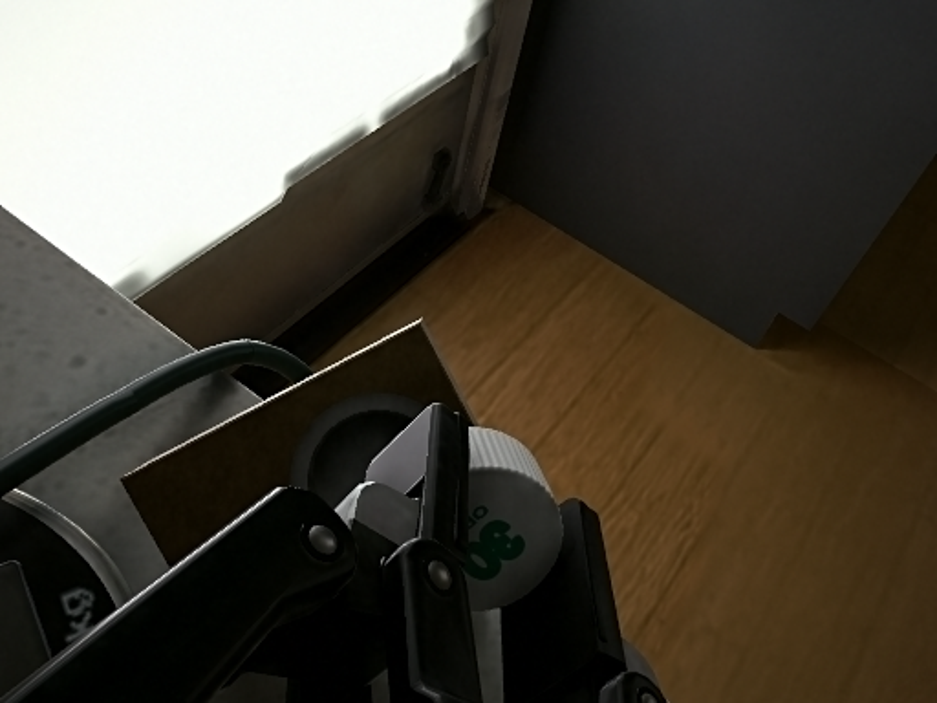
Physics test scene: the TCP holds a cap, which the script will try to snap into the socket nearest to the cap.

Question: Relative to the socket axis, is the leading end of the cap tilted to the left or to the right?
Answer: Left
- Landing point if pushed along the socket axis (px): (463, 463)
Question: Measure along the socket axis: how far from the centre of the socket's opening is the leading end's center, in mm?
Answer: Can't tell exactly when looking along the axis: about 15 to 37 mm. A side view would settle it.
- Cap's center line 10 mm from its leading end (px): (476, 525)
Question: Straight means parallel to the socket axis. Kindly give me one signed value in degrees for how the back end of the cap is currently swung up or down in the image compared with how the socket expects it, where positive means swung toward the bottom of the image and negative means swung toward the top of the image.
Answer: +16.4°
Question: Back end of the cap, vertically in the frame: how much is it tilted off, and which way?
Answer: 16.4°, down
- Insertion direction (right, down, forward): [-0.02, -0.08, 1.00]
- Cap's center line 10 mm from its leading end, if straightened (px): (468, 511)
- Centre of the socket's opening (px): (379, 481)
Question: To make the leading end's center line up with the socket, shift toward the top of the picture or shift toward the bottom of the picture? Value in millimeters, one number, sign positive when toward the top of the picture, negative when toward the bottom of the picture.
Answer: -4
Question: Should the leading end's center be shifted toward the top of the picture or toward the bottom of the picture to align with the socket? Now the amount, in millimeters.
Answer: 4 mm down
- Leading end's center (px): (466, 498)
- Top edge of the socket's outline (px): (378, 410)
